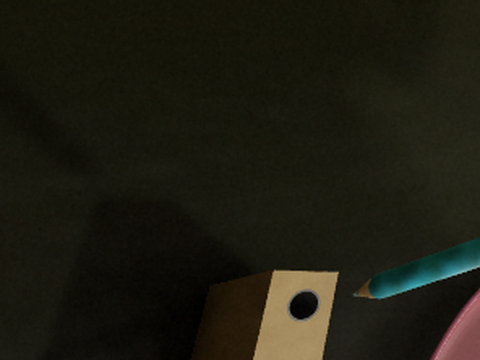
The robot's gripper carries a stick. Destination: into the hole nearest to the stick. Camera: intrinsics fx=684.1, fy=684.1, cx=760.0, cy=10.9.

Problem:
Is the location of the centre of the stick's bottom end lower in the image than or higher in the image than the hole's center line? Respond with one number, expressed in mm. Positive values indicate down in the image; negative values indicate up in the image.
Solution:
-0.4

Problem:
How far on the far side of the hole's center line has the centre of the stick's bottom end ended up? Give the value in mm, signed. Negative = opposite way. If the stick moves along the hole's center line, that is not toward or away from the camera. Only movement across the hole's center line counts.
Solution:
5.3

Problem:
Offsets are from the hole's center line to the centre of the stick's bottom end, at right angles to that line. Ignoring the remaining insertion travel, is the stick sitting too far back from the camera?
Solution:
Yes.

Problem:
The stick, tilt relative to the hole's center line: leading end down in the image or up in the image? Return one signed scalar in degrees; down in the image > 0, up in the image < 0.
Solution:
4.4

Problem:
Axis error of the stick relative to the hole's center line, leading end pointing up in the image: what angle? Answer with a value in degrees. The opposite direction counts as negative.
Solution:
-4.4

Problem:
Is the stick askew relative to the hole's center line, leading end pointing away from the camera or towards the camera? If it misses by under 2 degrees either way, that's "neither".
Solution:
neither
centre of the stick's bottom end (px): (354, 294)
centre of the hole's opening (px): (303, 305)
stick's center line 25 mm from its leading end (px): (401, 278)
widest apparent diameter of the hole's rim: 31 px
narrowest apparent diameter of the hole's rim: 25 px
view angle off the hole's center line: 23.3 degrees
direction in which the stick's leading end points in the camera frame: [-0.81, 0.37, 0.46]
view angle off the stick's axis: 27.8 degrees
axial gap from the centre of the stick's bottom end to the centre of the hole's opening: 19.9 mm
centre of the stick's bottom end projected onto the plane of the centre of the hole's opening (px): (322, 300)
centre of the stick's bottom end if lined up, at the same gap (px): (335, 299)
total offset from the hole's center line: 5.3 mm
